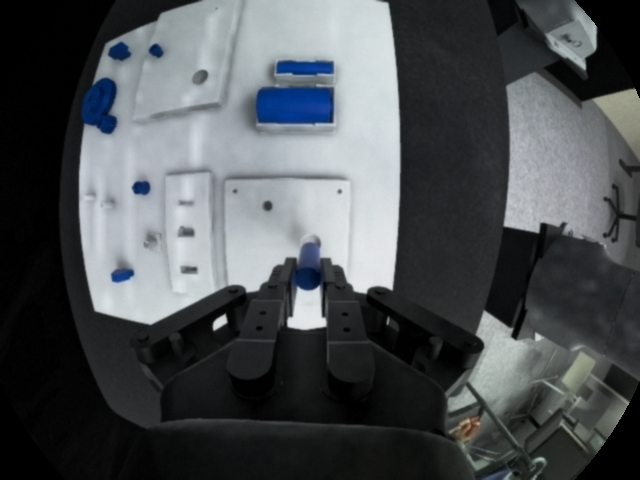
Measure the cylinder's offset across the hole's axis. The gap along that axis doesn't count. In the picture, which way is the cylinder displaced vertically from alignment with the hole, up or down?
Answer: Down

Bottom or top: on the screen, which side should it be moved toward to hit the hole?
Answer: top

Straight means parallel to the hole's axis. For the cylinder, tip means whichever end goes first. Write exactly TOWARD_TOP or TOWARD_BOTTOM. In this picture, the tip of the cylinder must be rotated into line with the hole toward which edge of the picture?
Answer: TOWARD_BOTTOM

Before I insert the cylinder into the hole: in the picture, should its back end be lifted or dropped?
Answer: Lifted

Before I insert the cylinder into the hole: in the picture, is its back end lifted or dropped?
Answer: Dropped
